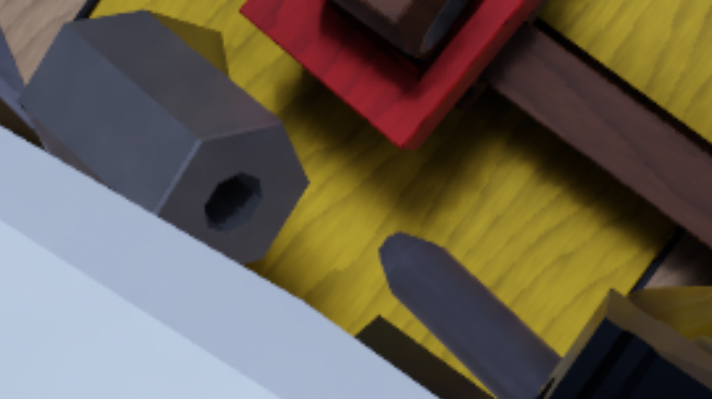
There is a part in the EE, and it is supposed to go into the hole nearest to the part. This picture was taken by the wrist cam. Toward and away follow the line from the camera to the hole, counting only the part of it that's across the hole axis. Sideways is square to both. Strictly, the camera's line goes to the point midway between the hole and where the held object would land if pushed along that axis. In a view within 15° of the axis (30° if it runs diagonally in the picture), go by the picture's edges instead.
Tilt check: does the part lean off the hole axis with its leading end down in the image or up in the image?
Up
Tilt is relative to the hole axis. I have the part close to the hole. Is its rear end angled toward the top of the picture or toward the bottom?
Bottom
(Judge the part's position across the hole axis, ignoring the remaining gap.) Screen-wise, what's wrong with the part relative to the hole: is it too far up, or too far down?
It's too far up on the screen.
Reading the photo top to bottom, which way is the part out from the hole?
Toward the top
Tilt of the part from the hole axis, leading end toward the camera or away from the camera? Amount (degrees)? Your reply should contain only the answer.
Away, 5 degrees
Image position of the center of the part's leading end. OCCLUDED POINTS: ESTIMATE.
(393, 246)
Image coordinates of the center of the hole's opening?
(233, 202)
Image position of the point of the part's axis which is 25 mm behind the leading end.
(525, 373)
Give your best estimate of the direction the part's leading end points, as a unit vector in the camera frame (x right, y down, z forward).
[-0.60, -0.52, 0.61]
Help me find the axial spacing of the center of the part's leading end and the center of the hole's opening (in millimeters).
24.9 mm
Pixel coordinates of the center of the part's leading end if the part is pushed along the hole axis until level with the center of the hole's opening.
(263, 138)
